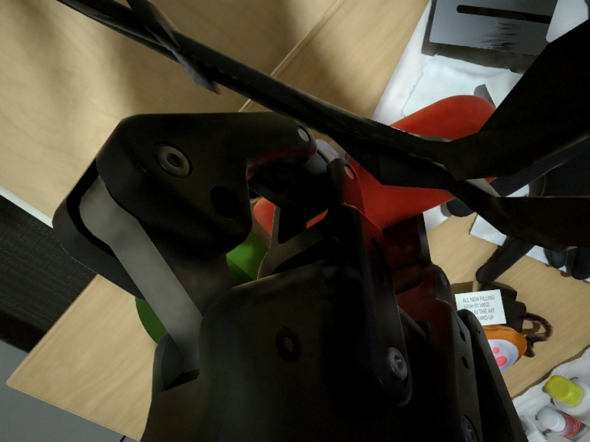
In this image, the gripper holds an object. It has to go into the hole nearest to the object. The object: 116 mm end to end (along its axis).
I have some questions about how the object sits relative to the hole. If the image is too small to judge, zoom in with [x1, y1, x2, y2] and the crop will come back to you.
[130, 100, 430, 400]
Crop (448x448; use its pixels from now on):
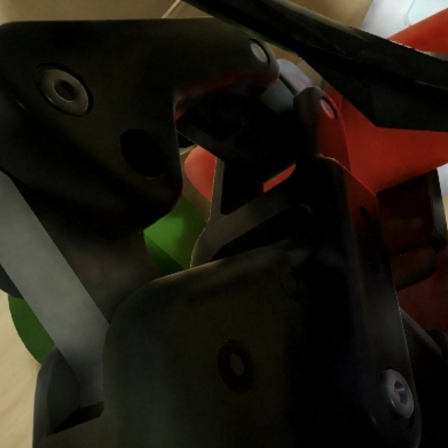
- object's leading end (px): (226, 191)
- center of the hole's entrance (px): (145, 269)
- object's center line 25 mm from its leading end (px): (271, 170)
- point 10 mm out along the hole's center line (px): (161, 263)
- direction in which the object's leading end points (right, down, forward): [-0.65, 0.30, 0.70]
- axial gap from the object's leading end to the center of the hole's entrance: 27.6 mm
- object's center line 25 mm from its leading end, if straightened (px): (273, 168)
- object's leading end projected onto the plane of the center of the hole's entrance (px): (182, 213)

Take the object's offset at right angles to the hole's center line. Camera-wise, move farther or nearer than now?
Nearer

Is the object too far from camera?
Yes

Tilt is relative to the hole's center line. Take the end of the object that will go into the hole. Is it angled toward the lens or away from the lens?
Away from the lens

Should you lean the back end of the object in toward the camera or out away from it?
away

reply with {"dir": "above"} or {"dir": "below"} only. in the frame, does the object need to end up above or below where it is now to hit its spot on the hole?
{"dir": "below"}

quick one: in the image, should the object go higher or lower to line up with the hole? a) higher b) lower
b
